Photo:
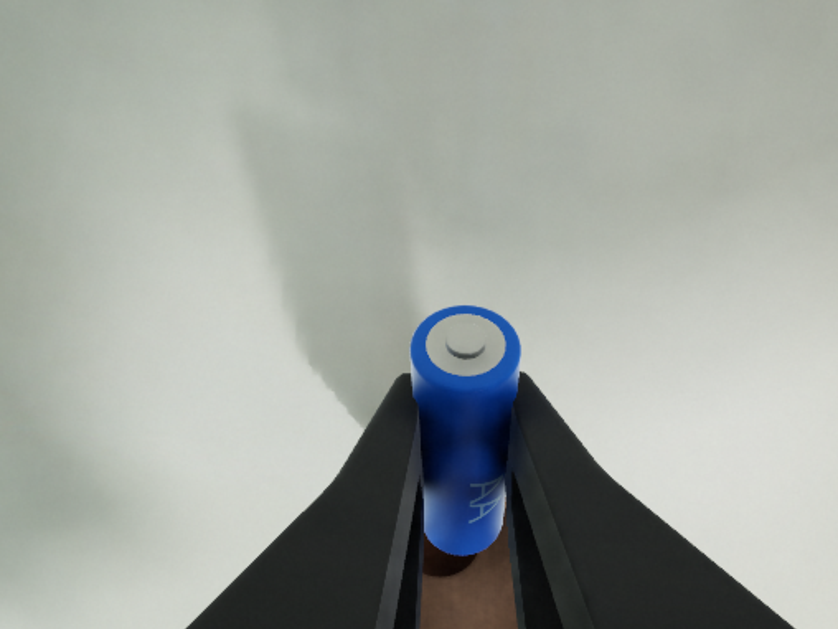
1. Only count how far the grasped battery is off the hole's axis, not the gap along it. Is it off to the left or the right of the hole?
right
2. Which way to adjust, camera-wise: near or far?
Far.
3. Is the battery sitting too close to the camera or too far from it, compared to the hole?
Too close
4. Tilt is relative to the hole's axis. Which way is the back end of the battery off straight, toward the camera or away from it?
Away from the camera, by 2°.
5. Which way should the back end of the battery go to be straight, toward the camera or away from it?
Toward the camera, by 2°.
